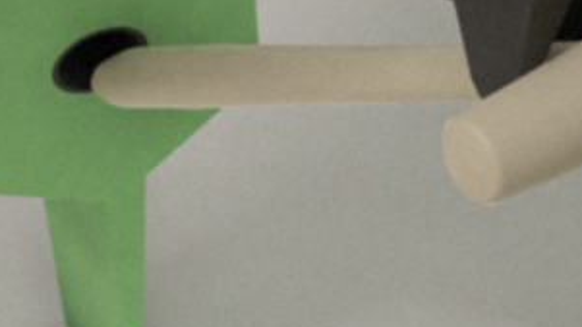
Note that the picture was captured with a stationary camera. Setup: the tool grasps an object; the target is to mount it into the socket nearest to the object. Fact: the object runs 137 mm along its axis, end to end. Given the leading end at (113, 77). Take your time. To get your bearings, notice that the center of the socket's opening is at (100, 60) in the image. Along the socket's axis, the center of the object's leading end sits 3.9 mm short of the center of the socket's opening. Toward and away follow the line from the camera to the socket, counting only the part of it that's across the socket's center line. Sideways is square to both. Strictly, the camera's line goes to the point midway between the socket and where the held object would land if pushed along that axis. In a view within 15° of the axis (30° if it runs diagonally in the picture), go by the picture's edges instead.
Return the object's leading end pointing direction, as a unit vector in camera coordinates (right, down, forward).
[-0.44, -0.02, 0.90]
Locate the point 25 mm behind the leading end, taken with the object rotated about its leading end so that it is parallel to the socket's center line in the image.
(188, 181)
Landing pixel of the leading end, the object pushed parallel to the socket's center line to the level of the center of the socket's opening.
(102, 61)
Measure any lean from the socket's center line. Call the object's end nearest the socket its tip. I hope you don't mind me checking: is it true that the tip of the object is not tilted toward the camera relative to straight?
Yes
